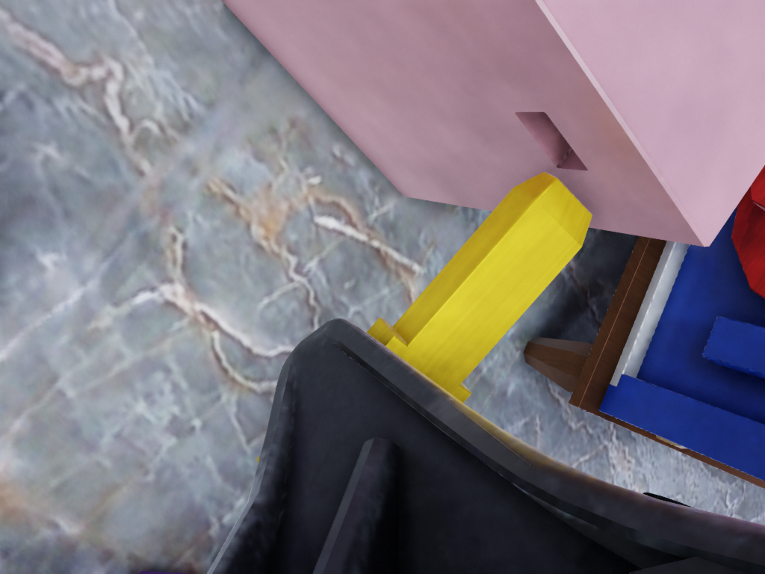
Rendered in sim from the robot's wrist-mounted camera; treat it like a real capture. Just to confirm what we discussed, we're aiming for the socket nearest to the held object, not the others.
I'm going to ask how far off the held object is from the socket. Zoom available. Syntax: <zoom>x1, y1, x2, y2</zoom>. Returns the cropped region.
<zoom>375, 40, 765, 430</zoom>
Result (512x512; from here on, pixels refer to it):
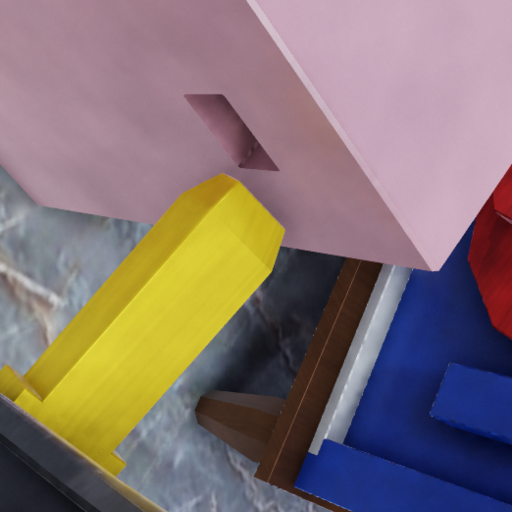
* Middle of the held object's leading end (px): (254, 200)
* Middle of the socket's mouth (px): (231, 132)
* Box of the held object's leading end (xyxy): [218, 168, 291, 233]
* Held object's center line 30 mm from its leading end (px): (90, 388)
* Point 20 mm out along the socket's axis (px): (138, 256)
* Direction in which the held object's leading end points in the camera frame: [0.65, -0.75, -0.08]
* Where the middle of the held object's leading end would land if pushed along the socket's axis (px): (285, 158)
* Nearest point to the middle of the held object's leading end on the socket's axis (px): (200, 173)
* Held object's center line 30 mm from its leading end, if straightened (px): (109, 399)
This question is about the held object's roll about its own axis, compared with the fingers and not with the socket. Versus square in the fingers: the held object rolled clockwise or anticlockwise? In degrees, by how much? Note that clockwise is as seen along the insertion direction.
Anticlockwise, 1°
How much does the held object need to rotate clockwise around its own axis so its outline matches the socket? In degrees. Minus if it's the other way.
0
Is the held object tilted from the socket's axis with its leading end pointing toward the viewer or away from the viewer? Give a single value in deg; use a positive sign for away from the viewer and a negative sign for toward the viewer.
-15
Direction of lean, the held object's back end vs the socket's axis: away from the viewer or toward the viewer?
Away
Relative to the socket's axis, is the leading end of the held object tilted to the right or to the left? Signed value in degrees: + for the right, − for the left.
5
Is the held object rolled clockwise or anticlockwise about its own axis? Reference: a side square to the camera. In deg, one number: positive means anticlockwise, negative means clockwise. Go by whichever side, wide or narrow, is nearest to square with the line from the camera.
-36
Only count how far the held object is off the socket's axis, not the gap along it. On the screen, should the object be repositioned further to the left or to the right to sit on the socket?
It should be repositioned further to the left.
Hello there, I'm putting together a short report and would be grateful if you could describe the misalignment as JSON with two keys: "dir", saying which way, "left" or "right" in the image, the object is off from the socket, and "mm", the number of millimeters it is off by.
{"dir": "right", "mm": 7.2}
